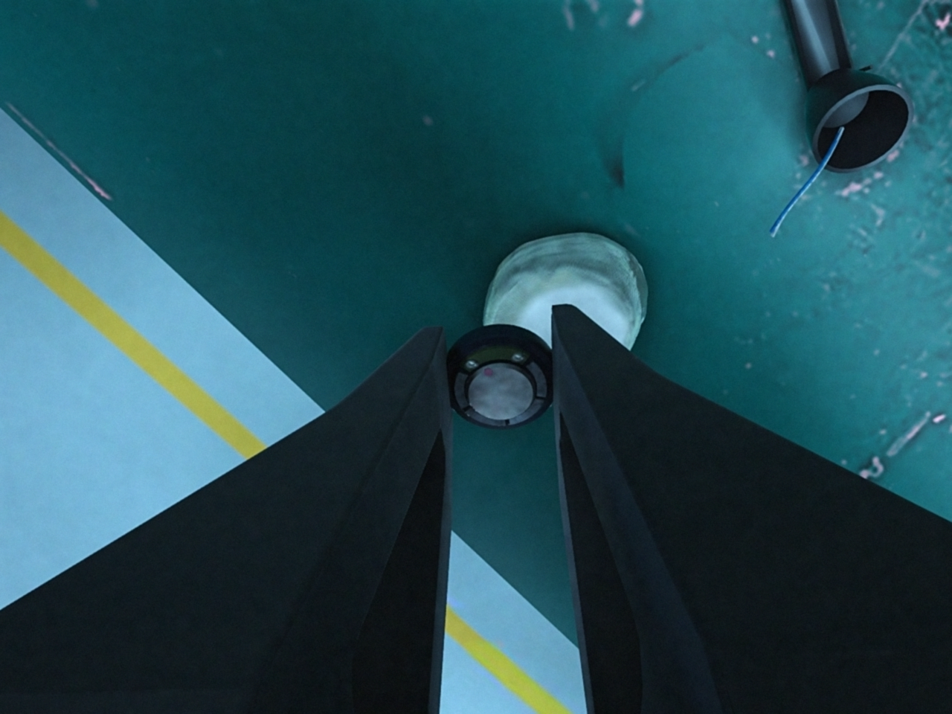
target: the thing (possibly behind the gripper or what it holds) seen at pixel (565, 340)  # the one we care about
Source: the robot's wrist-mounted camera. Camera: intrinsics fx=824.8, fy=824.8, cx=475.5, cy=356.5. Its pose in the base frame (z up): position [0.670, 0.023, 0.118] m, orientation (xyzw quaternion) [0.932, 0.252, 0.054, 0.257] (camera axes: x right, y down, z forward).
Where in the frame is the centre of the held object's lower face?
(500, 372)

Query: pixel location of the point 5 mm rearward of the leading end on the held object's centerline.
(500, 394)

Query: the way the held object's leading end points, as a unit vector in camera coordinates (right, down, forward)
[0.02, -0.55, 0.83]

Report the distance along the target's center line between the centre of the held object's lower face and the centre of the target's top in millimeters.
14.9 mm

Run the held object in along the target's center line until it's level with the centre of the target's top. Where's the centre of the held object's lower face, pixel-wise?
(500, 322)

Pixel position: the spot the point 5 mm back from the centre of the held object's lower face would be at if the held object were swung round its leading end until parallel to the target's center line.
(500, 392)

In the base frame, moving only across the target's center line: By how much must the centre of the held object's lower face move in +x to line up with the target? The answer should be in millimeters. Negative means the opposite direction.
10.3

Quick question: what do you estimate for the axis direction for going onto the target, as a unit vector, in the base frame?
[0.00, 0.00, -1.00]

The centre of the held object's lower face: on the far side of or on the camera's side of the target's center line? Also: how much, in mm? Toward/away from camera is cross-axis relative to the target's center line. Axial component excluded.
4.0 mm to the camera's side

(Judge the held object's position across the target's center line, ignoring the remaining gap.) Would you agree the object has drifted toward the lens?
Yes

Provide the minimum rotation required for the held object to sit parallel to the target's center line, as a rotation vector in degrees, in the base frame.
[-3, -2, 0]

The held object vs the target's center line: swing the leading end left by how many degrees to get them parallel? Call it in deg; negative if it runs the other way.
0

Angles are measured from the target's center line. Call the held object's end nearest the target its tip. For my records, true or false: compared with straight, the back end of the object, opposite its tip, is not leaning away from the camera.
False
